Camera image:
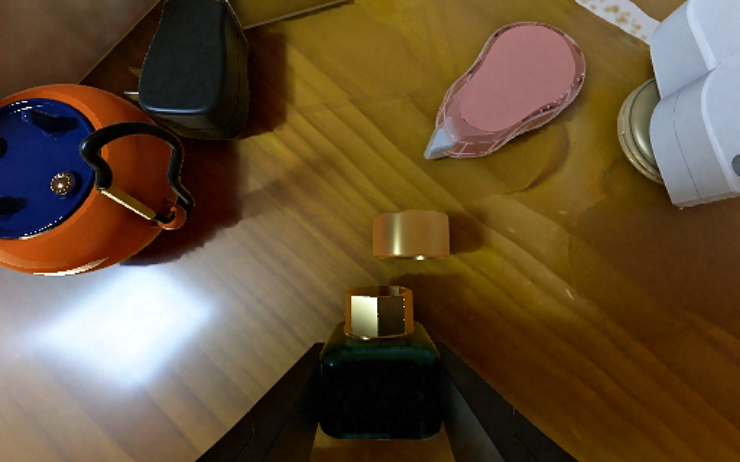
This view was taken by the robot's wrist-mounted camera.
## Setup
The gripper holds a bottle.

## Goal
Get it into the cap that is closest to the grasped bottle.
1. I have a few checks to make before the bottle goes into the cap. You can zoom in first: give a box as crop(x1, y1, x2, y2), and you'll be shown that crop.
crop(240, 190, 490, 440)
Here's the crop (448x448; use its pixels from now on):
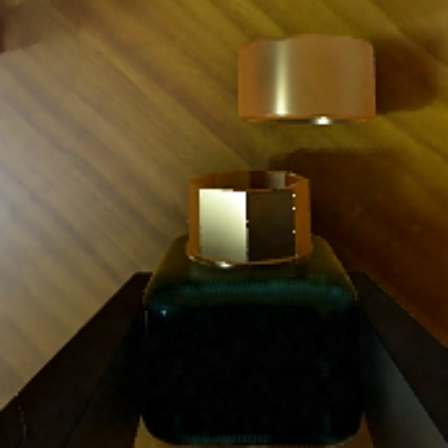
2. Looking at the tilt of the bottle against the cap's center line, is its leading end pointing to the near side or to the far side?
near side
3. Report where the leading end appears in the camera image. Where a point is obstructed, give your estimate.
(247, 178)
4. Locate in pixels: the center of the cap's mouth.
(305, 121)
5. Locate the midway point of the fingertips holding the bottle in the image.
(238, 292)
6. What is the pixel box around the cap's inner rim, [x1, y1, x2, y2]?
[245, 117, 367, 123]
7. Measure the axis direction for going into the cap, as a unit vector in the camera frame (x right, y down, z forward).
[0.01, -0.99, 0.15]
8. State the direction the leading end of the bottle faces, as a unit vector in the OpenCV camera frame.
[-0.01, -1.00, 0.08]
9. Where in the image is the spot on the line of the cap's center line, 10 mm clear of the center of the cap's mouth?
(305, 166)
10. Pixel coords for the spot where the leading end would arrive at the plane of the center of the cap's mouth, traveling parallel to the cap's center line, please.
(248, 119)
